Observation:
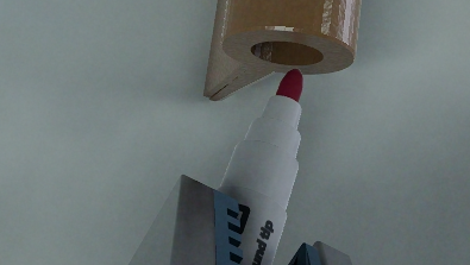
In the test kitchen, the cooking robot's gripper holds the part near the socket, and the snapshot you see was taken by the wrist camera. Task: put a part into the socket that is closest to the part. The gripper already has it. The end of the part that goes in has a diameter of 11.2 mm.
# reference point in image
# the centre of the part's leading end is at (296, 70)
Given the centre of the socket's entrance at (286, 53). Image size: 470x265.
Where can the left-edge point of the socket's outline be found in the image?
(250, 49)
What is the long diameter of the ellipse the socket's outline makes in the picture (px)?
73 px
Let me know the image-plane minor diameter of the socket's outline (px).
23 px
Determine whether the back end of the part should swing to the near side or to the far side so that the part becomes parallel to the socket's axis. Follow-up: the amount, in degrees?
Far side, 13.5°
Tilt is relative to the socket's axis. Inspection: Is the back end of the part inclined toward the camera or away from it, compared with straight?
The back end is inclined 13.5° toward the camera.
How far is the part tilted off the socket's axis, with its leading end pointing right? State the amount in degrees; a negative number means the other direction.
+10.3
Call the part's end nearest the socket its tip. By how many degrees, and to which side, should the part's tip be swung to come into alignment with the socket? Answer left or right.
10.3 degrees, left
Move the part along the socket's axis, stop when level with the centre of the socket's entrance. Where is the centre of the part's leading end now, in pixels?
(298, 55)
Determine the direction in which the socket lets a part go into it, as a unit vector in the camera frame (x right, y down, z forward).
[0.17, -0.95, 0.26]
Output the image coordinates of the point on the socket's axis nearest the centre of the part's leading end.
(284, 68)
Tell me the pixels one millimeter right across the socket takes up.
5.7
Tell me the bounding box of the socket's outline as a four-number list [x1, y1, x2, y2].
[250, 41, 323, 65]
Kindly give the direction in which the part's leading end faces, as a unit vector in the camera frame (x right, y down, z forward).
[0.37, -0.83, 0.43]
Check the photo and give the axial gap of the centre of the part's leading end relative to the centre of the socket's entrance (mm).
2.8 mm
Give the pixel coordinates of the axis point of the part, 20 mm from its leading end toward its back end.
(263, 167)
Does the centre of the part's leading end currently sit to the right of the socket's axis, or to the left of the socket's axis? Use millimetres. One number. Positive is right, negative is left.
+2.1
